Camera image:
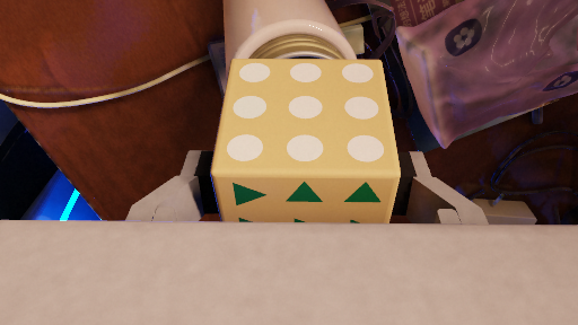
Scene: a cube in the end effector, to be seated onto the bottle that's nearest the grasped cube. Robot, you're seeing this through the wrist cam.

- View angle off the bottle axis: 31 degrees

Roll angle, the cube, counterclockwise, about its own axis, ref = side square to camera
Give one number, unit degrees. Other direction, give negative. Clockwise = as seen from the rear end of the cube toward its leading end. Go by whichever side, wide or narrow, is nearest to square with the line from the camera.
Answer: 0

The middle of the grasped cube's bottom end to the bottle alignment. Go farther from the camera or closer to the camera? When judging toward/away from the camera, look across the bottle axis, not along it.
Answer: Farther

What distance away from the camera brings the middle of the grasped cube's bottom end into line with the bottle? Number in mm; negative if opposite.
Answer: 4
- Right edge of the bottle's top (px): (359, 90)
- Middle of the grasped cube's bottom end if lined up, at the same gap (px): (305, 122)

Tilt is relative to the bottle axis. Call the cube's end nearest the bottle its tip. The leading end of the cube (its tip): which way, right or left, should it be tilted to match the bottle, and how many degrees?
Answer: Left, 12°

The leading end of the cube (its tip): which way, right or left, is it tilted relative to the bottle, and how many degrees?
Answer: Right, 12°

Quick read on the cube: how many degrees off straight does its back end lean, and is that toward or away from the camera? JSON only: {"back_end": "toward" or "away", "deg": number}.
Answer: {"back_end": "away", "deg": 9}

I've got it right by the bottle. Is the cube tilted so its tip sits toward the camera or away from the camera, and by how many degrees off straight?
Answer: Tip toward the camera, 9°
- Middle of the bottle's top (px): (301, 108)
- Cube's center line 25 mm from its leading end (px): (304, 156)
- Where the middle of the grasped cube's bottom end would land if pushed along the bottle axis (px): (301, 99)
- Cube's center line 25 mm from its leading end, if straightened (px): (315, 146)
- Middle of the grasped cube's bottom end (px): (305, 113)
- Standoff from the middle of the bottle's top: 11 mm
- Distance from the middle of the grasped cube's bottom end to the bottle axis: 4 mm
